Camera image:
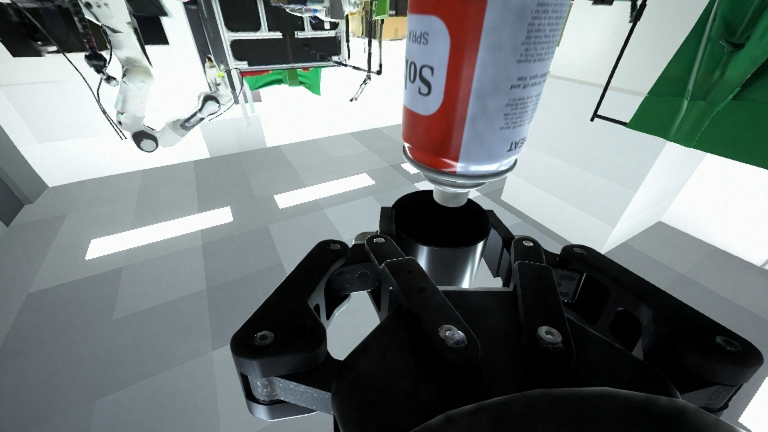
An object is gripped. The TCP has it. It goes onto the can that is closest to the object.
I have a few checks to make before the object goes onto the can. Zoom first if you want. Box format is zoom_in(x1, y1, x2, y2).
zoom_in(380, 150, 520, 290)
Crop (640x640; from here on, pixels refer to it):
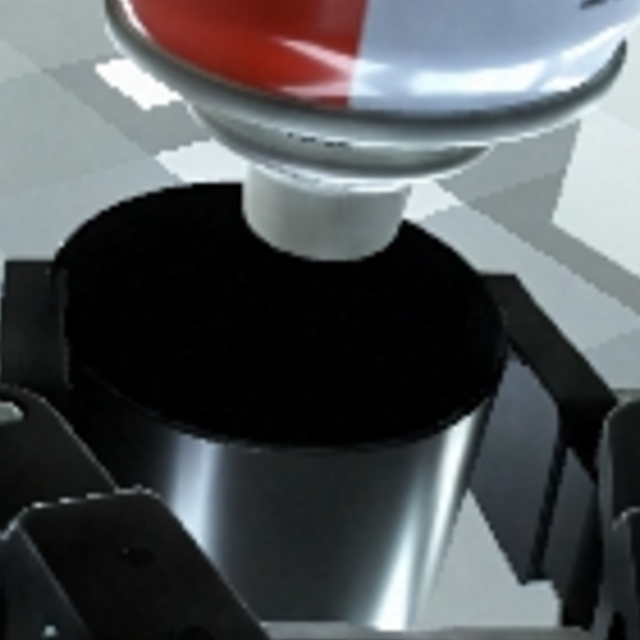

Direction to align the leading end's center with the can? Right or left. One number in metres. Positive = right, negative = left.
0.0037
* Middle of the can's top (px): (319, 222)
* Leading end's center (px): (272, 297)
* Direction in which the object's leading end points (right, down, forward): [0.02, -0.81, -0.59]
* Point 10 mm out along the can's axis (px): (306, 295)
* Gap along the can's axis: 0.0108 m
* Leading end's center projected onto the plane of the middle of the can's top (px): (285, 218)
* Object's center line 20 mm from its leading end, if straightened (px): (252, 427)
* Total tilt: 0°
